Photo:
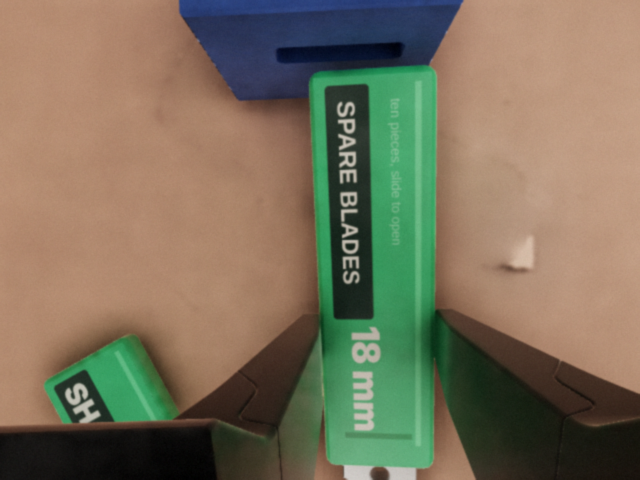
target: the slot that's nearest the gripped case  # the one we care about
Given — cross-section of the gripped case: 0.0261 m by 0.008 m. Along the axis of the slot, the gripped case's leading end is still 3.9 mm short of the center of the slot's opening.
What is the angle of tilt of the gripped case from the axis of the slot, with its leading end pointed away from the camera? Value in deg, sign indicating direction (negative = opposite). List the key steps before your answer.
If it were straight, the gripped case would be seen about 71° from end-on
It's seen about 84° from end-on
Its rear end leans 84 - 71 = 13° further from the camera, so its leading end points nearer to the camera
=> -13
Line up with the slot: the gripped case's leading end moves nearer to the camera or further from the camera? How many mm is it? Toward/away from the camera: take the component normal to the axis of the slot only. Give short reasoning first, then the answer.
Leading end at [371, 69], slot at [339, 53]
Gap along the axis ≈ 3.9 mm
Pushed straight in, it lands at [371, 50]
Its miss has a component of 0.6 px nearer to the camera
Scale that way ≈ 1.87 px/mm
Offset = 0.6 / 1.87 = 0.3 mm
=> further, 0.3 mm
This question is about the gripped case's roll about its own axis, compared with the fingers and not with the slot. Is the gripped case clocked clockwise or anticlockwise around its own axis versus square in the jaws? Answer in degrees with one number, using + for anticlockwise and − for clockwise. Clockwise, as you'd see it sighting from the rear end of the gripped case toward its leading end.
+6
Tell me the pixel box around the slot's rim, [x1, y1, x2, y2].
[272, 41, 406, 64]
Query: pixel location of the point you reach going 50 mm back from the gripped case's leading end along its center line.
[376, 298]
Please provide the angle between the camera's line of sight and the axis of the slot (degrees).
69 degrees
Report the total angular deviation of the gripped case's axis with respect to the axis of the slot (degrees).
13 degrees
